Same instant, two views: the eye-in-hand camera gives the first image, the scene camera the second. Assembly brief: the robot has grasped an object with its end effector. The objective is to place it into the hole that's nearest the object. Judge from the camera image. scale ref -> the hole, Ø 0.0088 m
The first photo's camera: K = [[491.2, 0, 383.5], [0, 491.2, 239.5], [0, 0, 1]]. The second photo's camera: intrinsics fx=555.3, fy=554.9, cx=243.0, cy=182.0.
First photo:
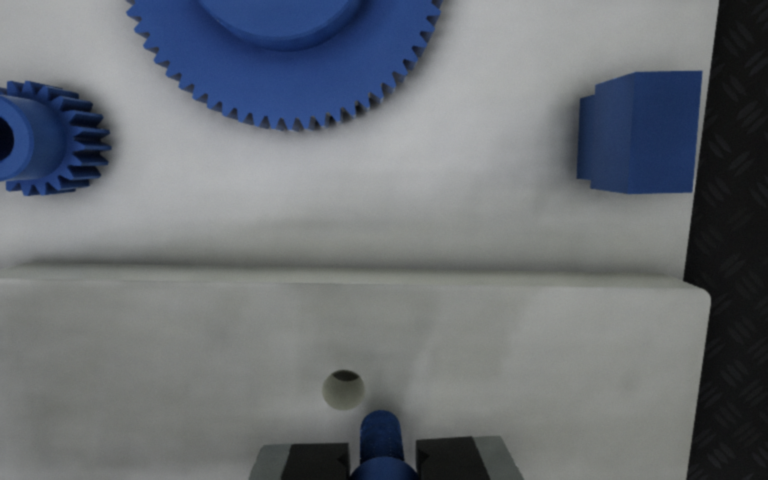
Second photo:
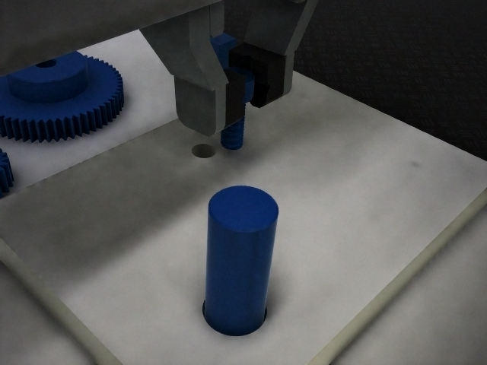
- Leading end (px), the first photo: [380, 427]
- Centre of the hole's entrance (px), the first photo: [343, 390]
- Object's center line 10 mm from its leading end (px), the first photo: [381, 455]
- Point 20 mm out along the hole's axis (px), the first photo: [337, 446]
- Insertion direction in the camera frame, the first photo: [-0.03, -0.17, 0.99]
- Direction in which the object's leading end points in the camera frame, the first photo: [-0.04, -0.16, 0.99]
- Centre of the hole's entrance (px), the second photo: [203, 150]
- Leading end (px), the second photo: [231, 143]
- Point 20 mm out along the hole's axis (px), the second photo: [205, 103]
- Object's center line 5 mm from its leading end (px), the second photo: [232, 132]
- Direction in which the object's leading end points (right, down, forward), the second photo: [-0.06, 0.79, 0.61]
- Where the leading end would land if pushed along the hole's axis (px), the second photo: [231, 150]
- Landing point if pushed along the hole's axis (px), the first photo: [379, 419]
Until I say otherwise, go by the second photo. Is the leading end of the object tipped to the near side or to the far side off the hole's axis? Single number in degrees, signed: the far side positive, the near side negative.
-1
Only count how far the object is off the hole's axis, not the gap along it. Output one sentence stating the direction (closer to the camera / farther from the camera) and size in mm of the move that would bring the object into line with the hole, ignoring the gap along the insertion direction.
Move it 1.0 mm closer to the camera.
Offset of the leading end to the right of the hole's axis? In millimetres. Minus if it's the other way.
10.1
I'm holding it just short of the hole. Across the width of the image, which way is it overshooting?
To the right.
